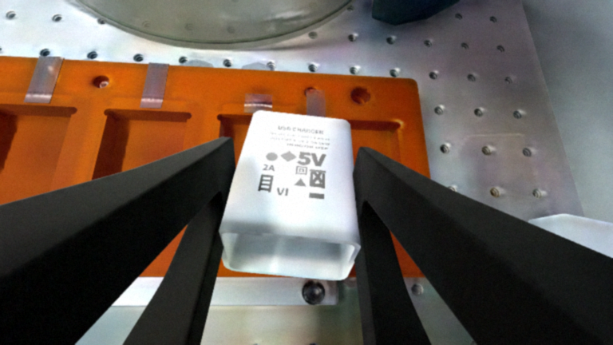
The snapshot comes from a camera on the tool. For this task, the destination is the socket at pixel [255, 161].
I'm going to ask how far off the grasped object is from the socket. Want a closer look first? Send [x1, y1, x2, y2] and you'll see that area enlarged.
[110, 0, 440, 330]
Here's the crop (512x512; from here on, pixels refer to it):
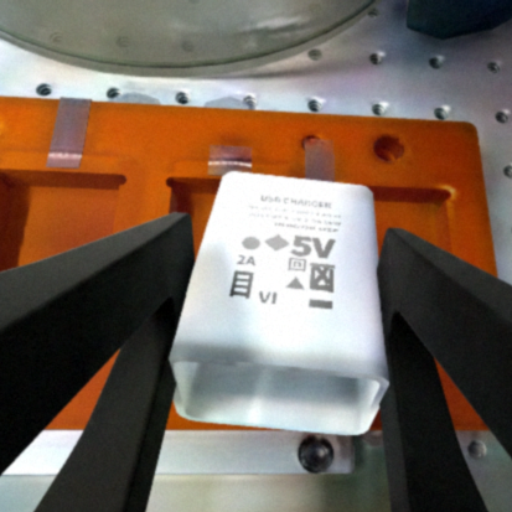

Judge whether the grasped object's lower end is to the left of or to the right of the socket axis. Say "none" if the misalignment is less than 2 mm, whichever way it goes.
Right

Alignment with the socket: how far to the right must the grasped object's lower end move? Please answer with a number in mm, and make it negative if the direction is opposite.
-15.9

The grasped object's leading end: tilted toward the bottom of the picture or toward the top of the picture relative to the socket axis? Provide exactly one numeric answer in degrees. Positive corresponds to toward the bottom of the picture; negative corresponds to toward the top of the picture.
23

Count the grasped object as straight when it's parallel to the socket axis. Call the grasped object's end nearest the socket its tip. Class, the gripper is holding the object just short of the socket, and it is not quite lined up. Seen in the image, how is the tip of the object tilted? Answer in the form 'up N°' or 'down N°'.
down 23°

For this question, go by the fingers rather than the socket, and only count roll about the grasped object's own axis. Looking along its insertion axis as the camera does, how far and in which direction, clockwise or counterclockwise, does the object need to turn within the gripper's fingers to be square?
It needs to turn 2° counterclockwise in the fingers.

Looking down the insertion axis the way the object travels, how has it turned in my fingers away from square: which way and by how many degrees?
Clockwise, 2 degrees

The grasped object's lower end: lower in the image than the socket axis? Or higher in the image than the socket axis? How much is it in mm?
26.3 mm lower

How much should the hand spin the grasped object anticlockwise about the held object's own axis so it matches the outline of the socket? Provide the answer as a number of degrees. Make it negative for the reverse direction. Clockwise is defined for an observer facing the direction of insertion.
5

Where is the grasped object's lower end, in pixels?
[283, 324]

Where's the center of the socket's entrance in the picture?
[226, 251]

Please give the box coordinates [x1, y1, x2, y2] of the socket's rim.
[148, 175, 293, 333]

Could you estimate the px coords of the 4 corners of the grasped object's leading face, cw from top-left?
[226, 241], [356, 255], [361, 436], [182, 420]

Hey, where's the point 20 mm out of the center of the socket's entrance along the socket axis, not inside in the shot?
[219, 223]

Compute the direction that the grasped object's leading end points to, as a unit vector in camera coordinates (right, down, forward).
[-0.09, 0.65, 0.75]

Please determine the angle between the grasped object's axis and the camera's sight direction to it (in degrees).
34

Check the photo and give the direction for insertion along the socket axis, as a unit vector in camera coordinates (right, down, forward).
[-0.09, 0.31, 0.95]

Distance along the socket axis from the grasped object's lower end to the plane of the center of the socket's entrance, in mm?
27.2 mm

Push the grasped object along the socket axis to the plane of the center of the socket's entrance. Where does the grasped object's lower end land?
[279, 342]

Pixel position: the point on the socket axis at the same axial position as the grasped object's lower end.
[216, 210]

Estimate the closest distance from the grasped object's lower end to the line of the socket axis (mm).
30.7
